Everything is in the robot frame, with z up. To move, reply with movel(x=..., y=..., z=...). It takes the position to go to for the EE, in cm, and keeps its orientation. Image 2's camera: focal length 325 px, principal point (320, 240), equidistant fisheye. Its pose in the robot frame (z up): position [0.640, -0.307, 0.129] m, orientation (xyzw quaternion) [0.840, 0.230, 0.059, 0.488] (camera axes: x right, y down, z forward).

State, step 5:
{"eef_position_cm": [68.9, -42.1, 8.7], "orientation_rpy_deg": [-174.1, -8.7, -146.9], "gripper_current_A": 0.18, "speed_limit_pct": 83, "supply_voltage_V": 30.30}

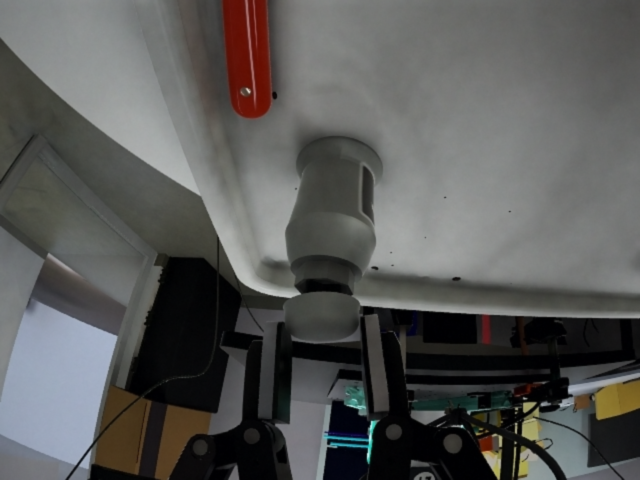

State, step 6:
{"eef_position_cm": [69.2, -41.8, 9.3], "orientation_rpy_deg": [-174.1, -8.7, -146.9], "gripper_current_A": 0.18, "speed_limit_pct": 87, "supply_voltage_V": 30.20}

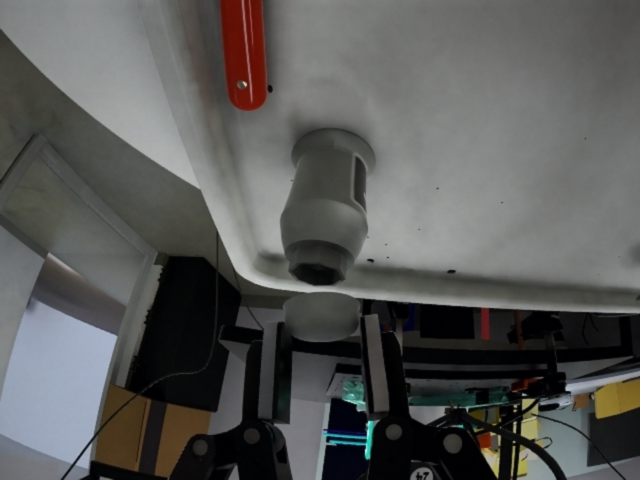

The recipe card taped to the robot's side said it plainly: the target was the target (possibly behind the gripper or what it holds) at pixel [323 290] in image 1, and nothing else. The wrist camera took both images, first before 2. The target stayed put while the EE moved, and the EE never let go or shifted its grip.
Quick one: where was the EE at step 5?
[68.9, -42.1, 8.7]
